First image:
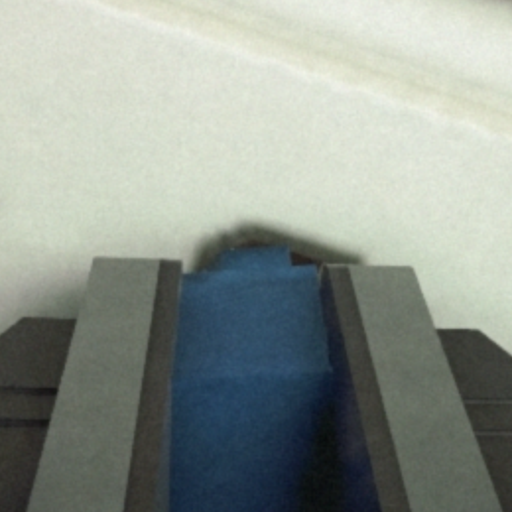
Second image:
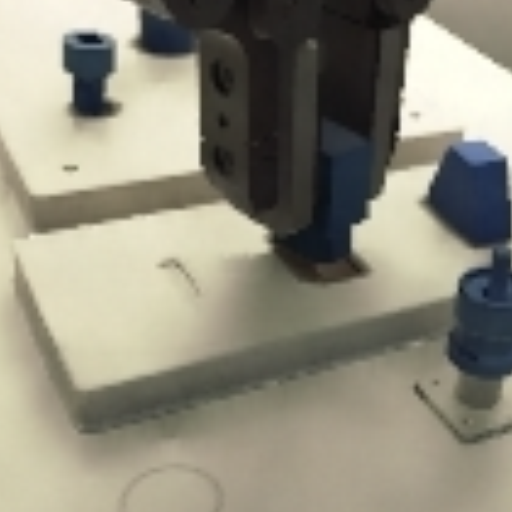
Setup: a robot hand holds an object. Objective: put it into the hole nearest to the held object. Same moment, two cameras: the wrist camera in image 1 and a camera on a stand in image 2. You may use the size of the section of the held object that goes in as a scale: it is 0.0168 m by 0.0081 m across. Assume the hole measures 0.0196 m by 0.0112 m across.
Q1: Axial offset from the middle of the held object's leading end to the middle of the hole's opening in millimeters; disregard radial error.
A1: 0.7 mm
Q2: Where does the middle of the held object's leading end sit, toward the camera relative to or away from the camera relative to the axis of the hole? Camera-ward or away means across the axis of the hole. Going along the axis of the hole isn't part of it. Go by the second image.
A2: away
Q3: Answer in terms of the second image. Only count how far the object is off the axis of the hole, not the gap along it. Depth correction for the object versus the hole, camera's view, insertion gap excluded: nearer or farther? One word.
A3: nearer
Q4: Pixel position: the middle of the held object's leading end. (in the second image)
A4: (307, 245)
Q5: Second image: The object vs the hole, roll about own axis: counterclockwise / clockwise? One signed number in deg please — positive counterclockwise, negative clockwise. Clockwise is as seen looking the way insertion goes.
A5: 22
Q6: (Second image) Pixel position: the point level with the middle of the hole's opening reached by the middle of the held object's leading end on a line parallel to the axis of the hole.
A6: (307, 248)
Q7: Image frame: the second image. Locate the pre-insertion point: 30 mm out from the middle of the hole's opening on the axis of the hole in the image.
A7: (322, 117)
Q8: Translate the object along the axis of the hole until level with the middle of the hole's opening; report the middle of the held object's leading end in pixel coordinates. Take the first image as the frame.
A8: (249, 330)
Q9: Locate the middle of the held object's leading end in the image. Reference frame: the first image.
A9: (249, 333)
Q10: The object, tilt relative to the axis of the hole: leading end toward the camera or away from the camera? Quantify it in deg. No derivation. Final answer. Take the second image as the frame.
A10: toward, 1°
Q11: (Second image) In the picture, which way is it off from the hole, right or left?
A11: left
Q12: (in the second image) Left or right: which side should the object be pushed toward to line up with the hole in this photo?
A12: right
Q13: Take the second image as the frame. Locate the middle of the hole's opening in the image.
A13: (314, 252)
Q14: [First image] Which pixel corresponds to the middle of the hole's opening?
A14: (251, 347)
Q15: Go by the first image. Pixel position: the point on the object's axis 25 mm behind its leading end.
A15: (253, 496)
